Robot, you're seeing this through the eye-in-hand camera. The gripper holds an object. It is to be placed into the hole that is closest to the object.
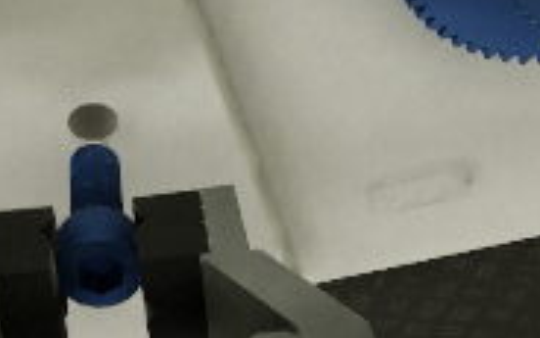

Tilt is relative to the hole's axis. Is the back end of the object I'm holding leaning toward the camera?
Yes.
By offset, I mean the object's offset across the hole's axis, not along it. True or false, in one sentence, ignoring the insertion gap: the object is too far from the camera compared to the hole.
False, it is not too far from the camera.
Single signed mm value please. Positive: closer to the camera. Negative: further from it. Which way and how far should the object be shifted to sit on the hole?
-7
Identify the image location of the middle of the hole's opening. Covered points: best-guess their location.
(93, 122)
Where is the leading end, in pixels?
(94, 162)
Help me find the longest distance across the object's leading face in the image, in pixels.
50
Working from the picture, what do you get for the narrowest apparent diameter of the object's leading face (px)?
41
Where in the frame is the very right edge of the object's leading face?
(120, 161)
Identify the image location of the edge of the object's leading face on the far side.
(95, 183)
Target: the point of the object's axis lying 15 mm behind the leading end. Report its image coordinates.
(97, 218)
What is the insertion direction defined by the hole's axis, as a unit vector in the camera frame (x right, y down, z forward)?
[0.03, -0.69, 0.73]
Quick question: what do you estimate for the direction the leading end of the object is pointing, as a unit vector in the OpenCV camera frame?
[0.04, -0.52, 0.85]
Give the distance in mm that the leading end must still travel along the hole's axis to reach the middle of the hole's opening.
17 mm
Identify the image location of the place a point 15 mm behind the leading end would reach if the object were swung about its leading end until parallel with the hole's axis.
(97, 233)
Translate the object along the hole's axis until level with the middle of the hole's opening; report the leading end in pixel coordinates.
(92, 93)
